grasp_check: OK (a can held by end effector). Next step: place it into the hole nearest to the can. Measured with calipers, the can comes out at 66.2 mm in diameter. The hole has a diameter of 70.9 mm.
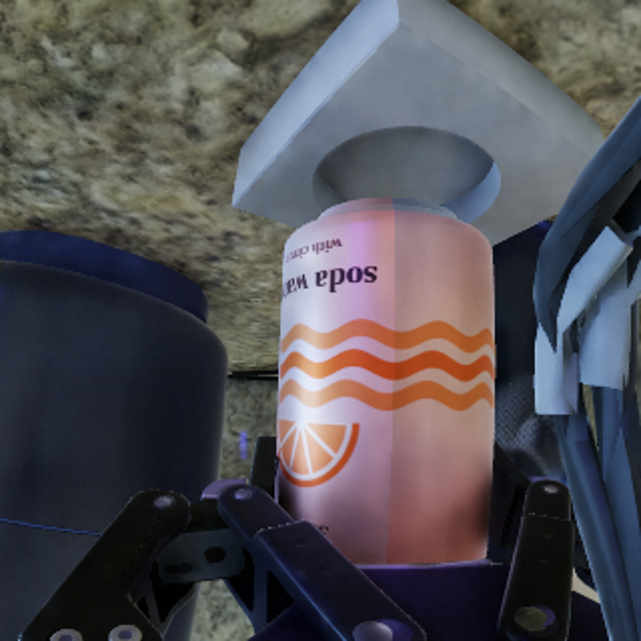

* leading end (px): [388, 223]
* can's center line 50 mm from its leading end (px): [386, 379]
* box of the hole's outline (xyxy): [311, 126, 500, 237]
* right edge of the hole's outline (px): [499, 189]
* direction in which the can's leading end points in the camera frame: [0.03, -0.99, 0.13]
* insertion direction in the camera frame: [0.04, -0.94, 0.35]
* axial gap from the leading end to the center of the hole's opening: 24.6 mm
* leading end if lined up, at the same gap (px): [409, 247]
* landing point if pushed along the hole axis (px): [386, 164]
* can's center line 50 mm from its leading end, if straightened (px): [389, 373]

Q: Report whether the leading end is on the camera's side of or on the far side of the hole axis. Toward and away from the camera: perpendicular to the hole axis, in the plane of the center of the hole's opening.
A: camera's side

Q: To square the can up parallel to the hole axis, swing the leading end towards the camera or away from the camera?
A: away

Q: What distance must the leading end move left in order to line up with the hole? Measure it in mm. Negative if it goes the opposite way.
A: -6.9
